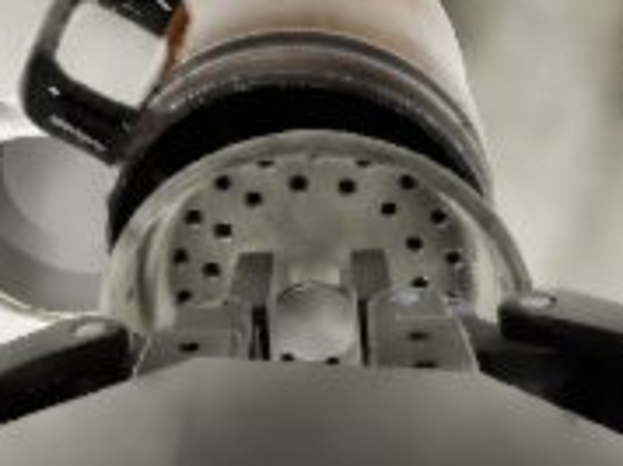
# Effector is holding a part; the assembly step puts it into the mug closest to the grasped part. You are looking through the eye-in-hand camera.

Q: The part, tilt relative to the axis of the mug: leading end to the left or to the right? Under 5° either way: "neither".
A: neither

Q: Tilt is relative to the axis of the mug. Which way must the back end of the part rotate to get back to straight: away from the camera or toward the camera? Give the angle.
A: Away from the camera, 5°

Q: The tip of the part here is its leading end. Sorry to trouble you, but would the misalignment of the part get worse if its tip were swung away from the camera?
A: Yes
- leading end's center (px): [315, 275]
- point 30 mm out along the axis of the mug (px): [294, 350]
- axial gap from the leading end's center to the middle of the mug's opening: 6.5 mm
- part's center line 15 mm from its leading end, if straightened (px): [314, 322]
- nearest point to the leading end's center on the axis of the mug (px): [298, 274]
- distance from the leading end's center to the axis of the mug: 3.8 mm
